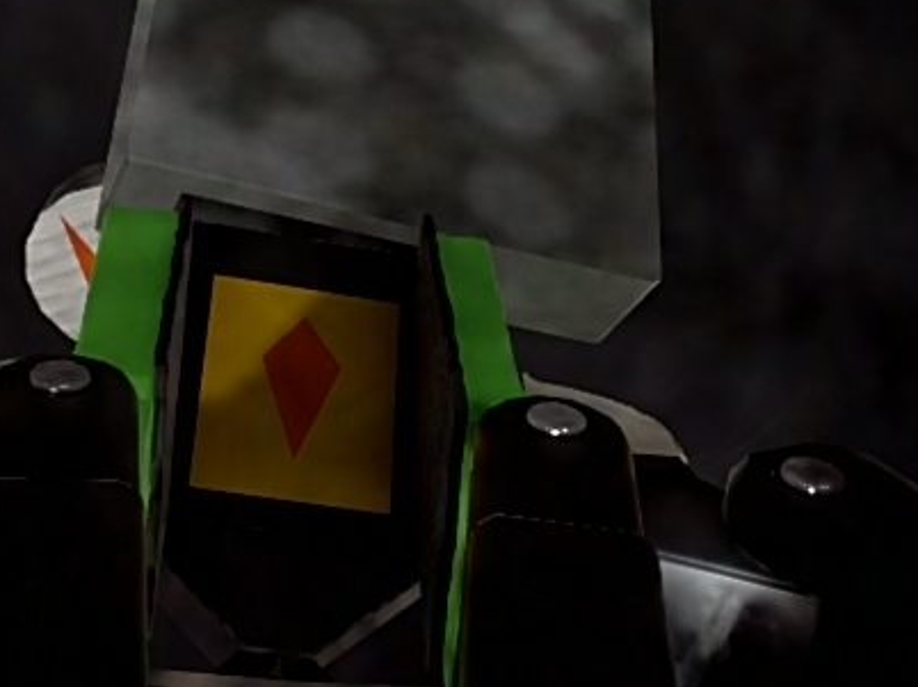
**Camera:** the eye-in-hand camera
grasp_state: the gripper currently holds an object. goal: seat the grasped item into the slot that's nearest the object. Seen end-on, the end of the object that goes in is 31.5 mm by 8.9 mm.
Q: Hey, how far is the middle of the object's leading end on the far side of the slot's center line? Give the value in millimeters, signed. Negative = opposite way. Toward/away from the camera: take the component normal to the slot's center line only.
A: -14
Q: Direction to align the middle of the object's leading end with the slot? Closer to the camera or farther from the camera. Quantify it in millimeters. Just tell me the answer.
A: 14 mm farther
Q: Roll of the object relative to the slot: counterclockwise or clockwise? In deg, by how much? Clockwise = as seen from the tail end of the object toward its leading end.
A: 5 degrees counterclockwise
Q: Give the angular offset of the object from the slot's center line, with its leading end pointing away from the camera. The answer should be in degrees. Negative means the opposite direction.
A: 1
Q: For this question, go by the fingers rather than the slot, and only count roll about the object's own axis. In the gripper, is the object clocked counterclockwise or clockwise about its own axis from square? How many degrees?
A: 8 degrees clockwise
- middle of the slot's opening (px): [308, 243]
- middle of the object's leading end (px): [304, 256]
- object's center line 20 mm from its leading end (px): [288, 437]
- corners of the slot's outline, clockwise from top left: [181, 192], [456, 255], [427, 292], [161, 232]
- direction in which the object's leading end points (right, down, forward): [0.04, -0.76, 0.65]
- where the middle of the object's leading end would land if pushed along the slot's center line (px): [312, 177]
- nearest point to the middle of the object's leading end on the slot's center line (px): [300, 320]
